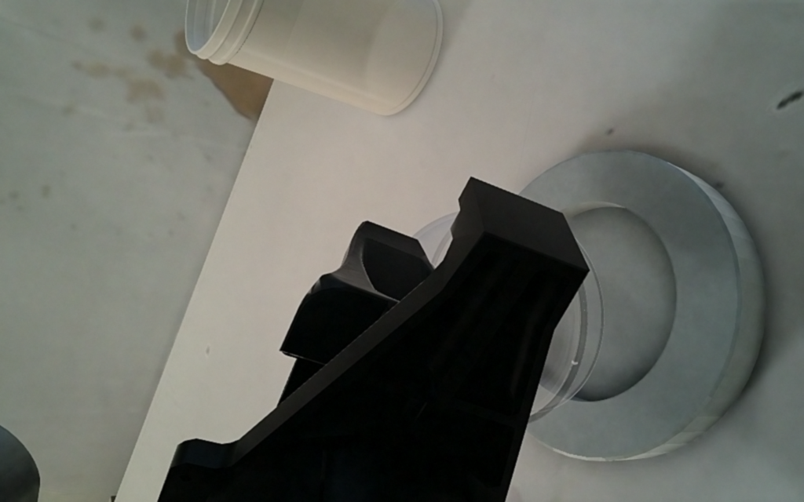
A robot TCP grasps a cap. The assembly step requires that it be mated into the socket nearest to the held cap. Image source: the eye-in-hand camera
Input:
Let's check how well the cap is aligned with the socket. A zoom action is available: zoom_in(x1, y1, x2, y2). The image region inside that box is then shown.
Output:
zoom_in(300, 52, 750, 502)
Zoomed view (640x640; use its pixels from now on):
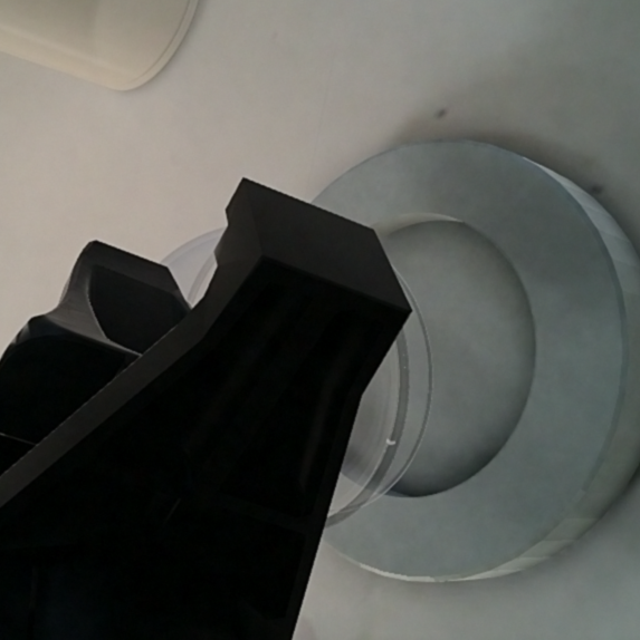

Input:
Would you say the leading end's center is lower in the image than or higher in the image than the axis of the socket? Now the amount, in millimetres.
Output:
Lower, 10 mm

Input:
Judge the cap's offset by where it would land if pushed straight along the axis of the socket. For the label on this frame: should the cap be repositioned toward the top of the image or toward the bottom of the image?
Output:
Top
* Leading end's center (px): (313, 370)
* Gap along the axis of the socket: 28 mm
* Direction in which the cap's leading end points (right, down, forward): [0.80, 0.05, 0.60]
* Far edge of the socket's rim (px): (295, 335)
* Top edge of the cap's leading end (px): (325, 231)
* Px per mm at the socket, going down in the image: 3.3

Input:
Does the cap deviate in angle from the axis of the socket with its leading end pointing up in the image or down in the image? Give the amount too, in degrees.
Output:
Up, 6°
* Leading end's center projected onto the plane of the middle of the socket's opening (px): (375, 379)
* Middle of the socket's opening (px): (398, 351)

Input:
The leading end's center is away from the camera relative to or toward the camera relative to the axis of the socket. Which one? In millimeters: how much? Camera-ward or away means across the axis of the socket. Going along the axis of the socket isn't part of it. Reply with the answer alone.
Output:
Away, 7 mm
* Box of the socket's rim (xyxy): [293, 213, 535, 496]
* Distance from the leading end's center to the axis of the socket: 12 mm
